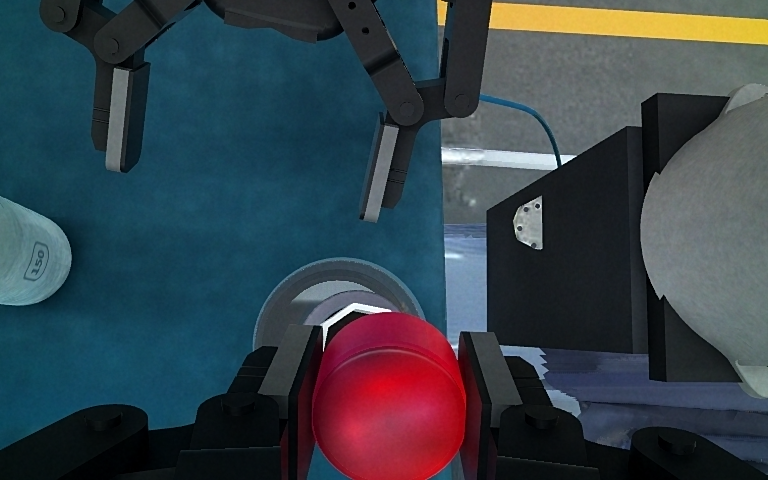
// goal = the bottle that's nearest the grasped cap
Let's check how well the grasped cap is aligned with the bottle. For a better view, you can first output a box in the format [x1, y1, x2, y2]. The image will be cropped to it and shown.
[270, 230, 490, 450]
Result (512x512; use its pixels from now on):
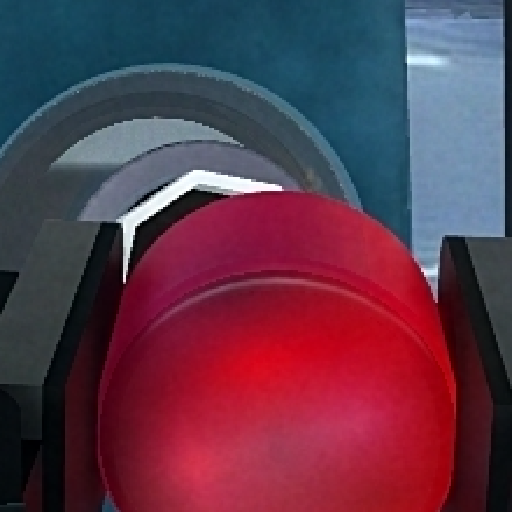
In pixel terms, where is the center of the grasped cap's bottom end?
(277, 347)
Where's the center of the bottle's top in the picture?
(218, 281)
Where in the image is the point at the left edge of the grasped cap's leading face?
(113, 340)
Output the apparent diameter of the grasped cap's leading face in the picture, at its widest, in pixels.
329
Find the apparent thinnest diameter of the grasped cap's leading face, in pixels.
306
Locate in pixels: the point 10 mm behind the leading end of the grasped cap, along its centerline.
(277, 393)
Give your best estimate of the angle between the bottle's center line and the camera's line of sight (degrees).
6.0
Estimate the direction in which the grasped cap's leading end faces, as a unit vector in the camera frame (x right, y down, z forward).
[0.01, -0.22, 0.98]
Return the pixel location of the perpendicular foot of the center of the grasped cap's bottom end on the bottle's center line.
(253, 289)
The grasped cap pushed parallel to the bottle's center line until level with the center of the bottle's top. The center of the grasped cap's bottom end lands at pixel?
(238, 329)
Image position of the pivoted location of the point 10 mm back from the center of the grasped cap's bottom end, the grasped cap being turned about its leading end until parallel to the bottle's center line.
(293, 354)
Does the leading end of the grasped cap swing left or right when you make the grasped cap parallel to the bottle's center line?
left
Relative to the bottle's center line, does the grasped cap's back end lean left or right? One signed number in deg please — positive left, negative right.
7.3
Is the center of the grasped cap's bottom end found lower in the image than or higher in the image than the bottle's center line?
lower
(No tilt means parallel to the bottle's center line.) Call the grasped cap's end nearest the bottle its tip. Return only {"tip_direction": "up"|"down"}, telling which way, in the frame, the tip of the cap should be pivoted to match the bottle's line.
{"tip_direction": "down"}
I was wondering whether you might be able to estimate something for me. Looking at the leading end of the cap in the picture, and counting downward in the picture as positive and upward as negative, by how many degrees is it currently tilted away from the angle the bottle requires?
-19.4°
